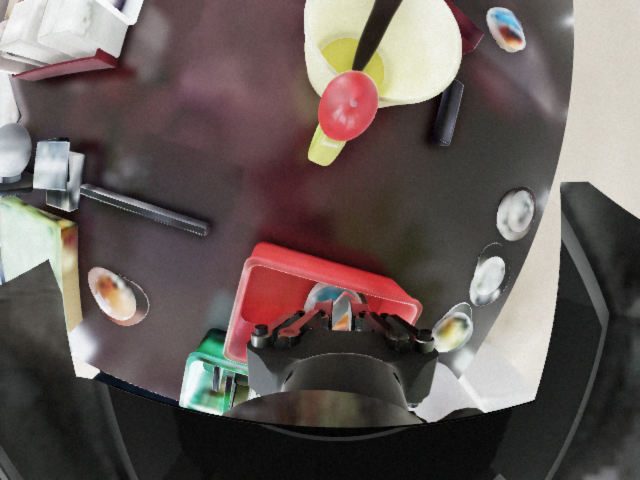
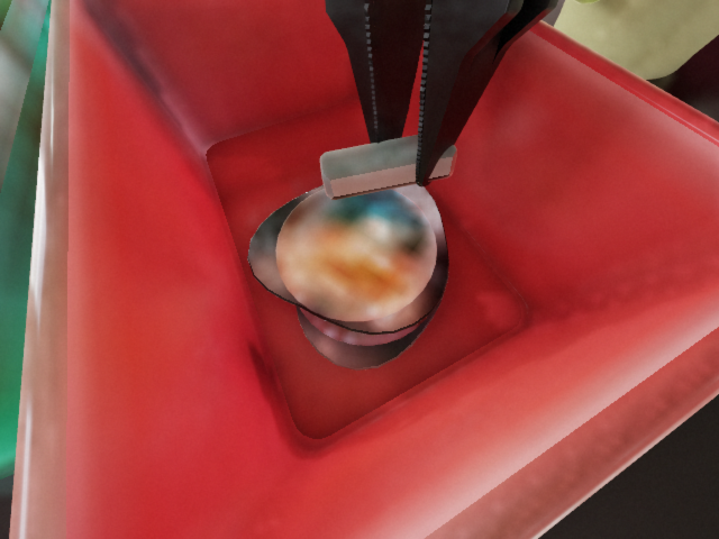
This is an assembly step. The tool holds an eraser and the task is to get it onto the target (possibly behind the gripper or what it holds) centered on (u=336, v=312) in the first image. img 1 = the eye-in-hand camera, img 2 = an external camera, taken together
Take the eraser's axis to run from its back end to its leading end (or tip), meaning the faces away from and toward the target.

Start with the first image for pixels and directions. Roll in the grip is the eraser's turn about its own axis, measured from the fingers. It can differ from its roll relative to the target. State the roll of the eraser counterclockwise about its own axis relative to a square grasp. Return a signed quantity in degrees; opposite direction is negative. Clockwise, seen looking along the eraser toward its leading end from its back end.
-35
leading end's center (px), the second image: (386, 179)
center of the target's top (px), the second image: (358, 240)
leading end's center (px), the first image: (337, 308)
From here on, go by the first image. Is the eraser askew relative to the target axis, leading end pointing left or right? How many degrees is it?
right, 10°
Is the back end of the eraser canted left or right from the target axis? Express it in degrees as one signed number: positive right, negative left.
-10
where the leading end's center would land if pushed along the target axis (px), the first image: (334, 300)
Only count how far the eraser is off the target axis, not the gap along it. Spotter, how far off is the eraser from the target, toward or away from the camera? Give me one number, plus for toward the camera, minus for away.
+14.0 mm
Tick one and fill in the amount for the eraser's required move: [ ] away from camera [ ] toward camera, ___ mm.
Away from camera, 14.0 mm
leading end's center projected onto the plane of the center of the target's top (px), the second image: (382, 211)
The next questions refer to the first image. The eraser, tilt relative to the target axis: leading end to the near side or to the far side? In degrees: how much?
far side, 9°
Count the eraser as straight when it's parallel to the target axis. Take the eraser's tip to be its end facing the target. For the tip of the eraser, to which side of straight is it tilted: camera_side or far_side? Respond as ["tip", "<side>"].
["tip", "far_side"]
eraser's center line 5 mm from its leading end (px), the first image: (337, 310)
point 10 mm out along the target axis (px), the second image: (358, 222)
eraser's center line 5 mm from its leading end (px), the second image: (386, 163)
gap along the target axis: 14.9 mm
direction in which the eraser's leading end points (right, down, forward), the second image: [0.11, 0.60, 0.79]
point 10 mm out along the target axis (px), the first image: (338, 318)
